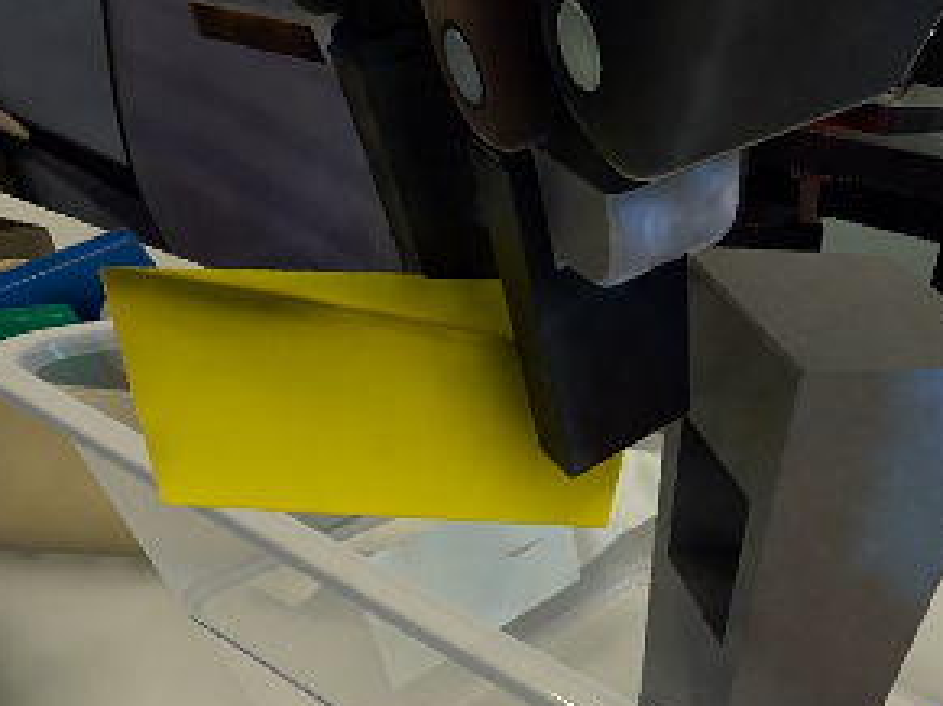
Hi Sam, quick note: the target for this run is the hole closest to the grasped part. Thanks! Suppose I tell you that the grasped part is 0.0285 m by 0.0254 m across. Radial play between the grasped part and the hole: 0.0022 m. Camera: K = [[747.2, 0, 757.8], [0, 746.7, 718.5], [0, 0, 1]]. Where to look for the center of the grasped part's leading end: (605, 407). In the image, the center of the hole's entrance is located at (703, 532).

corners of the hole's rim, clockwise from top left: (683, 410), (751, 501), (722, 648), (667, 555)
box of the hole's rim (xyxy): [667, 410, 751, 648]
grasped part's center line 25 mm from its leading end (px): (435, 385)
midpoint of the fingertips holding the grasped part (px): (565, 377)
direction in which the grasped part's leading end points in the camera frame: [0.88, -0.07, 0.48]
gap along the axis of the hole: 18 mm
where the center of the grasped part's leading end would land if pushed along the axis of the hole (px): (710, 402)
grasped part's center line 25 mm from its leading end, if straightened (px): (439, 415)
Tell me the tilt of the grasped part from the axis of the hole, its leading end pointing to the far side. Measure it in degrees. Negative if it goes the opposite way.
2
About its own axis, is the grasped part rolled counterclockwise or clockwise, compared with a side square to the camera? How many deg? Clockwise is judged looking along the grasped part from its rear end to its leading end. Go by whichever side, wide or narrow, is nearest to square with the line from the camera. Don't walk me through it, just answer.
28° clockwise
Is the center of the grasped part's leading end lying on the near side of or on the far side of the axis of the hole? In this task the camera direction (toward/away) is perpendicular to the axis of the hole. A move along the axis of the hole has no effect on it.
near side
